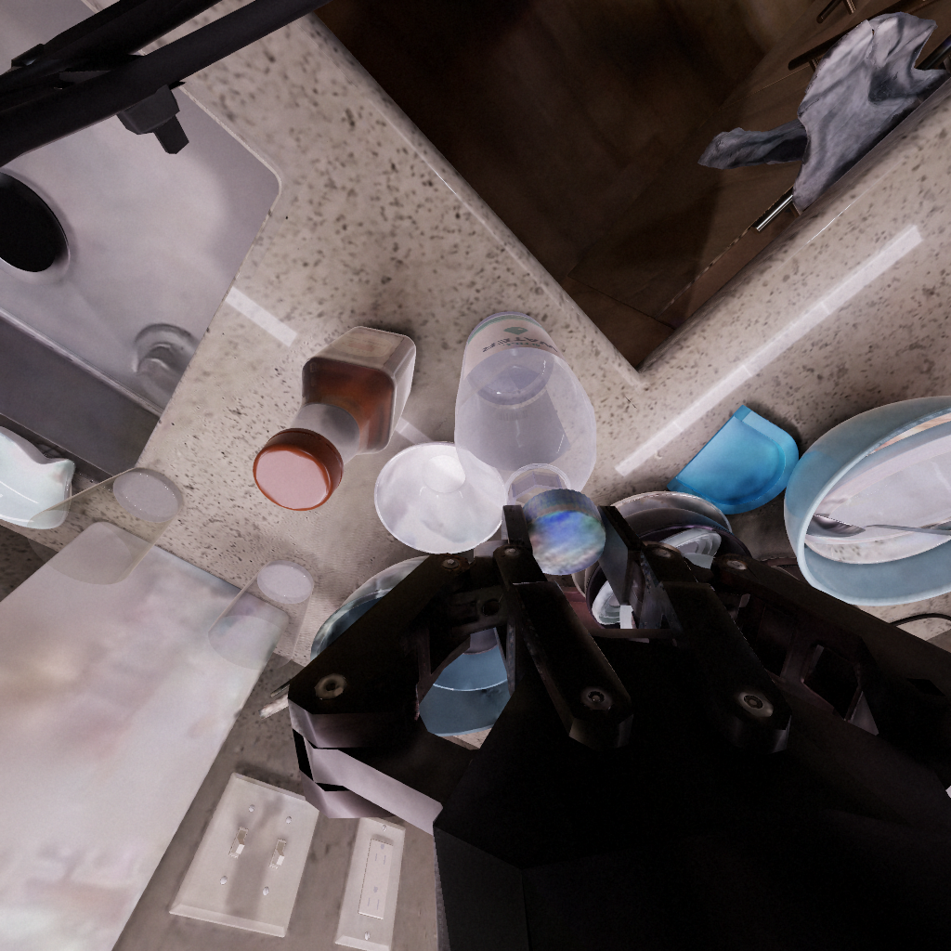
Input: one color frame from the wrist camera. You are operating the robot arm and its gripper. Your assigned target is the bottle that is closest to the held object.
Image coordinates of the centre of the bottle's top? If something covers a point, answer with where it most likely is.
[541, 512]

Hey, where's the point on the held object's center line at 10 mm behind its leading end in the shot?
[561, 538]

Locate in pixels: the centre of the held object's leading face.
[557, 521]

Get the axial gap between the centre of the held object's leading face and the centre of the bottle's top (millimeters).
3.6 mm

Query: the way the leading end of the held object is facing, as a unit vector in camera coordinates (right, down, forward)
[0.01, -0.52, 0.85]

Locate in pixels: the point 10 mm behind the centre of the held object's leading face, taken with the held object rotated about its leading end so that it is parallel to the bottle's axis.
[561, 537]

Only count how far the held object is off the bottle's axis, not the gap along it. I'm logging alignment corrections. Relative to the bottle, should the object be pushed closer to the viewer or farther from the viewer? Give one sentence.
It should be pushed closer to the viewer.

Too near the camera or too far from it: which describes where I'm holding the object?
Too far from it.

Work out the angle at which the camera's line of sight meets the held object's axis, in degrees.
39°

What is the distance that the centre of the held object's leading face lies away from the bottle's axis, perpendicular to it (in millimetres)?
6.5 mm
